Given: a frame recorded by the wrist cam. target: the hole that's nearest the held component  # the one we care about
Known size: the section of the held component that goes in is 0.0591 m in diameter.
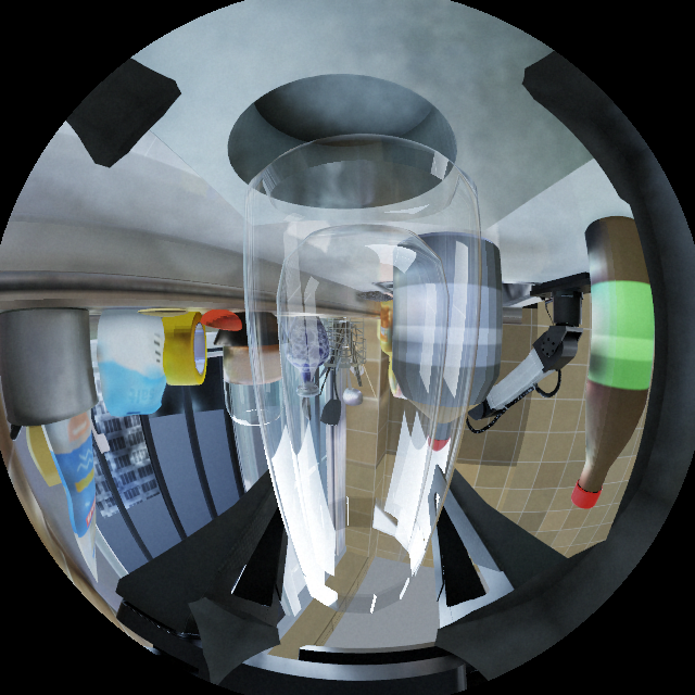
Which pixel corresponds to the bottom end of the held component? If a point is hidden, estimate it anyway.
(361, 185)

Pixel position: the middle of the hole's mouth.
(341, 162)

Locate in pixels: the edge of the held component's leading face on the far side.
(358, 213)

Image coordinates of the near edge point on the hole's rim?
(336, 73)

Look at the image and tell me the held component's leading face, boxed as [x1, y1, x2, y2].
[258, 129, 464, 213]

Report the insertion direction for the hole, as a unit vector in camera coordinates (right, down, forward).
[0.01, -1.00, -0.09]

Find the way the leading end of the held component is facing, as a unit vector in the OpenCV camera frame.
[-0.01, -0.97, -0.24]

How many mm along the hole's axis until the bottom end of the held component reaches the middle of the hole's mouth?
8.0 mm

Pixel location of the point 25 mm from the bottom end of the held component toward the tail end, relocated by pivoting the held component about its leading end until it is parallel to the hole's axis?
(361, 273)

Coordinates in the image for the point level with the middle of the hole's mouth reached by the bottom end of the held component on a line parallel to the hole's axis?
(360, 163)

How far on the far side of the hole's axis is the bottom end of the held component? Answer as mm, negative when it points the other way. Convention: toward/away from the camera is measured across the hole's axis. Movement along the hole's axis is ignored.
0.3

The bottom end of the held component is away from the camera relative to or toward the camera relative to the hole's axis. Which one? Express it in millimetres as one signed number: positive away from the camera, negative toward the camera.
0.3

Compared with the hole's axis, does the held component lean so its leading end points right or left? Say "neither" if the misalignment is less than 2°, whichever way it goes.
neither

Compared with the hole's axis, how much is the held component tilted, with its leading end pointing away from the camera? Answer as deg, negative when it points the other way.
-9

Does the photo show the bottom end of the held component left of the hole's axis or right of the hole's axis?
right

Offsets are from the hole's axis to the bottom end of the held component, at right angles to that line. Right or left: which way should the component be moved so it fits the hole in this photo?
left
